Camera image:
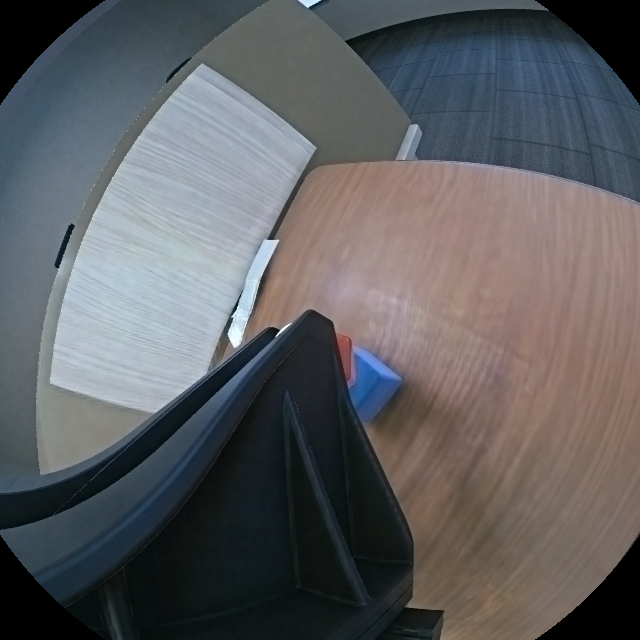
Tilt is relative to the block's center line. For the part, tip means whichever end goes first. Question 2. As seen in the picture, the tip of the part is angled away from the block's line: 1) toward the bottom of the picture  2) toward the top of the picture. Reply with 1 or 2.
1

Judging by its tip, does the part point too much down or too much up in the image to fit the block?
down

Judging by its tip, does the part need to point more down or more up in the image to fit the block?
up

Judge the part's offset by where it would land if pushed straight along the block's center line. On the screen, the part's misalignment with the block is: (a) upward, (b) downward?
(a) upward

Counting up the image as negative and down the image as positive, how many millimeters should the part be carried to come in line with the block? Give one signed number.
+3.0 mm

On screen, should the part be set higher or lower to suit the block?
lower

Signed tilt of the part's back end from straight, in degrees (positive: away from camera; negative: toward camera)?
+4.3°

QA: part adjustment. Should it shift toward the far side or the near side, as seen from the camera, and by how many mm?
Far side, 7.2 mm

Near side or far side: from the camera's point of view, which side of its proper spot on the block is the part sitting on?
Near side

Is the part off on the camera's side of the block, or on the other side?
the camera's side
